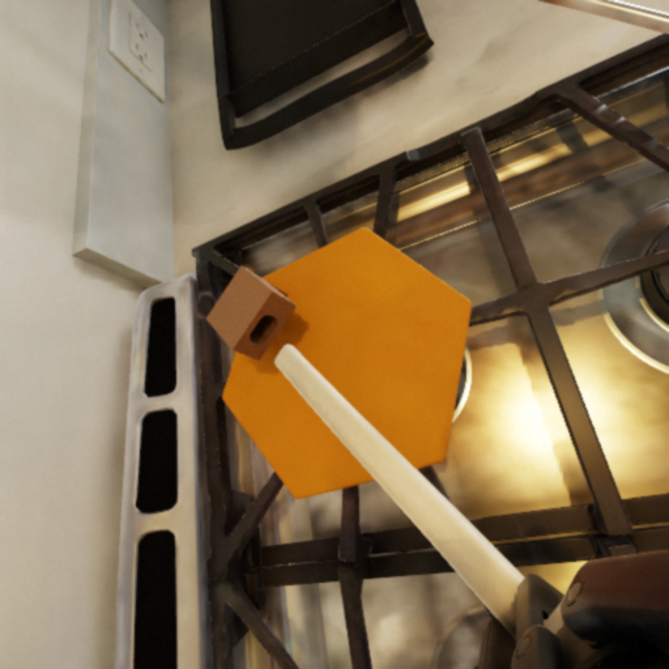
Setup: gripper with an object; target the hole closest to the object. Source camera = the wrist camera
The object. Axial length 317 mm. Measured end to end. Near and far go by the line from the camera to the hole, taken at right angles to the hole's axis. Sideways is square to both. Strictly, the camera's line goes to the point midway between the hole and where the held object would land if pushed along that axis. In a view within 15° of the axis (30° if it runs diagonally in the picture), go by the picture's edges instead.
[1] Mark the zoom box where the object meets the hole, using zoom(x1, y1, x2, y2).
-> zoom(200, 290, 340, 430)
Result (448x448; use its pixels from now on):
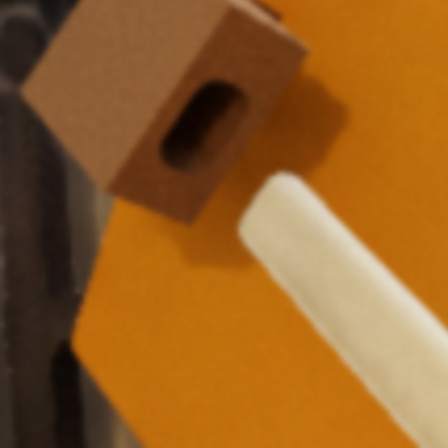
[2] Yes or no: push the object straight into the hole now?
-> No. Move the object 2.0 mm up in the image and 6.0 mm closer to the camera. Then guide it straight in.
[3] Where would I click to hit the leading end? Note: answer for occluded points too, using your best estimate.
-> (264, 202)
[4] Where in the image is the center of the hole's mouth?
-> (205, 127)
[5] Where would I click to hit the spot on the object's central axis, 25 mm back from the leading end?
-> (331, 274)
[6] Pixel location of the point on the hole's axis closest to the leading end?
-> (255, 177)
